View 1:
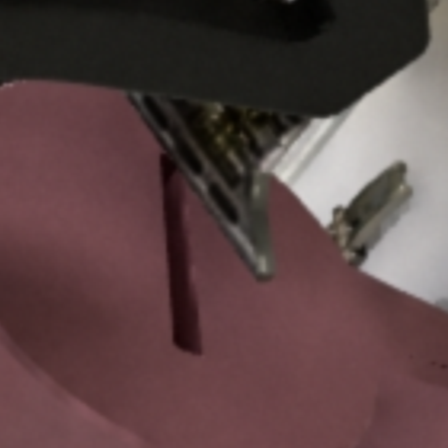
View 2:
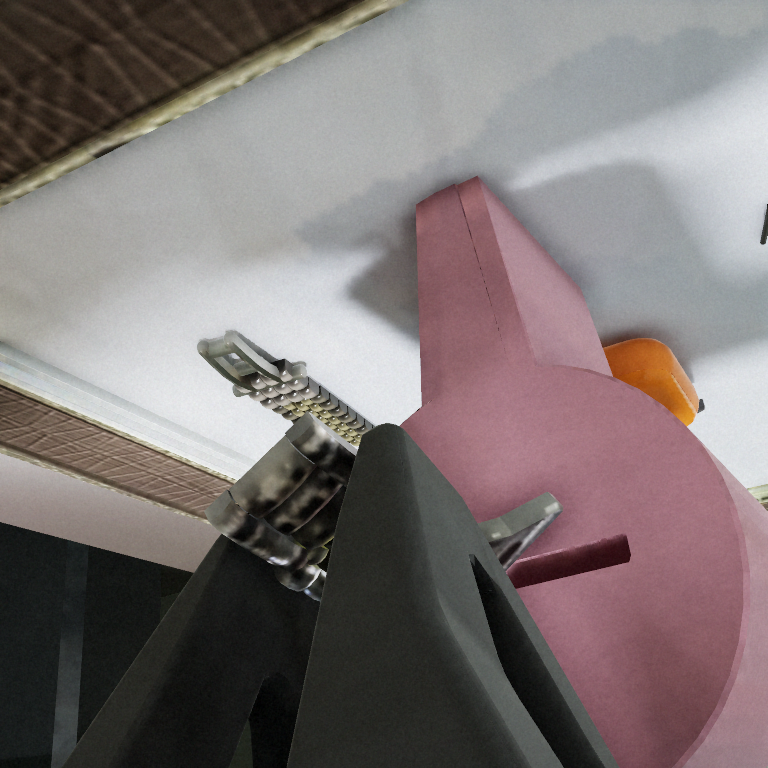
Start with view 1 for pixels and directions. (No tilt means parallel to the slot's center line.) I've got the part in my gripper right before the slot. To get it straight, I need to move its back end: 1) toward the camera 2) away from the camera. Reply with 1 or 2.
1
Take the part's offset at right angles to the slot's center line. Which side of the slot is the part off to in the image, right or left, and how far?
Left, 4 mm
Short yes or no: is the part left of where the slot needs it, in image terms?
Yes
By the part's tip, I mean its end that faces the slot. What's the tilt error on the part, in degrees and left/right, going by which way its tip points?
5° left
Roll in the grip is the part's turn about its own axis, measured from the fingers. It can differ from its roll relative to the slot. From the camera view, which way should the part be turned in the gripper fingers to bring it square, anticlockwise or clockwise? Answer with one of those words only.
clockwise
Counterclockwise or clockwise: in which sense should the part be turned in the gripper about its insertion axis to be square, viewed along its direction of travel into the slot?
Clockwise
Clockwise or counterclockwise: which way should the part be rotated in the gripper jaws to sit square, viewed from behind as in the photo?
Clockwise
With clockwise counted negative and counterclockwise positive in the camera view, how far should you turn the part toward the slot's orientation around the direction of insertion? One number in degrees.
-32°
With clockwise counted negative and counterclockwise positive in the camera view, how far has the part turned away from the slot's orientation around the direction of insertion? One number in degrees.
+32°
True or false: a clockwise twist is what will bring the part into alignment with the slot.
True
